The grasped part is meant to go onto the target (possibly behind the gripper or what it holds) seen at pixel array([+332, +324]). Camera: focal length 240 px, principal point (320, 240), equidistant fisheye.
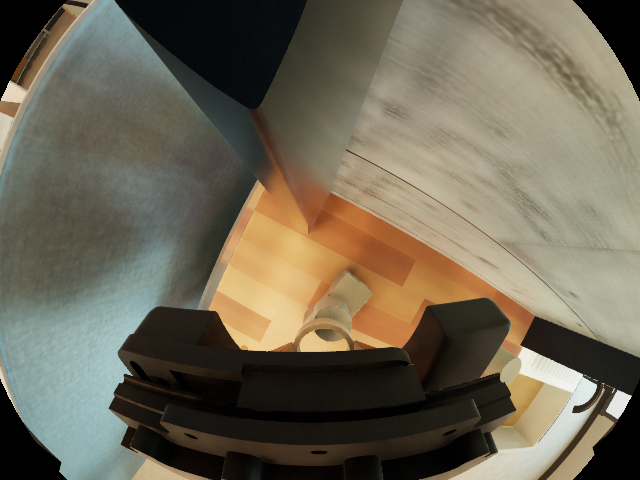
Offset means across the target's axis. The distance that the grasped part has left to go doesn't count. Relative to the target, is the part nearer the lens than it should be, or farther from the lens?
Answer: Farther

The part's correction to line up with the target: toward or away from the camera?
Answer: Toward

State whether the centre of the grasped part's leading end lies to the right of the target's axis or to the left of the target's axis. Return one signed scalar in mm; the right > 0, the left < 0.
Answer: -8

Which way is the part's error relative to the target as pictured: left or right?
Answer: Left

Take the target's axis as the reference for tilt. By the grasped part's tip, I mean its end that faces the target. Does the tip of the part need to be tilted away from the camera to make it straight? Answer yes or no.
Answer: no

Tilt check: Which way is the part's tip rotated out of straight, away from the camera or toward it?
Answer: The tip is rotated 6.6° away from the camera.
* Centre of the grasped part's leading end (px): (323, 345)
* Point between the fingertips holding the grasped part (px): (322, 347)
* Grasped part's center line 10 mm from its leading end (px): (323, 350)
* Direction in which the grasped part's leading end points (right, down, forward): [0.01, 0.09, 1.00]
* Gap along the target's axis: 12 mm
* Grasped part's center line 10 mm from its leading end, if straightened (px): (323, 351)
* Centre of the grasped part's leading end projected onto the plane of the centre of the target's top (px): (323, 338)
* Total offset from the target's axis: 13 mm
